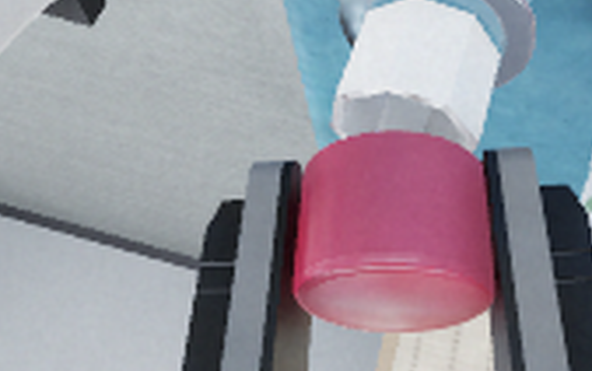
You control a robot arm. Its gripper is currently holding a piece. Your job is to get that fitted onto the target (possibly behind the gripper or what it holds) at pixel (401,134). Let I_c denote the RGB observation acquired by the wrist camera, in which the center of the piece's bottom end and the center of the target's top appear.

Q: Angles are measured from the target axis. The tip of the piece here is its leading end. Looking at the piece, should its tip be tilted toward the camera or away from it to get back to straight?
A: toward
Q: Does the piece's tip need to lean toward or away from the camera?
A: It needs to lean toward the camera.
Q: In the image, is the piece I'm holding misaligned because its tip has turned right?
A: No
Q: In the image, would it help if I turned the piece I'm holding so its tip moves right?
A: Yes
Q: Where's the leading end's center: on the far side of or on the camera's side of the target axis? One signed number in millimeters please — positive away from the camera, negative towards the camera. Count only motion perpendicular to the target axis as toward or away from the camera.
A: 7
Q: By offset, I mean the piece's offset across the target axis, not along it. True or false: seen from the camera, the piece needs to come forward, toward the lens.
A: True
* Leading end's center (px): [393, 183]
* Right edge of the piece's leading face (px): [482, 191]
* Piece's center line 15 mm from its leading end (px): [393, 269]
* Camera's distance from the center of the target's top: 9.6 cm
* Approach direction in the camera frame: [0.29, -0.85, 0.43]
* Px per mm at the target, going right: 6.4
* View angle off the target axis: 59°
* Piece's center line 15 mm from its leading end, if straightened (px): [368, 267]
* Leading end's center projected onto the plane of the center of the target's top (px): [401, 157]
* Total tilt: 15°
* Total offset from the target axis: 7 mm
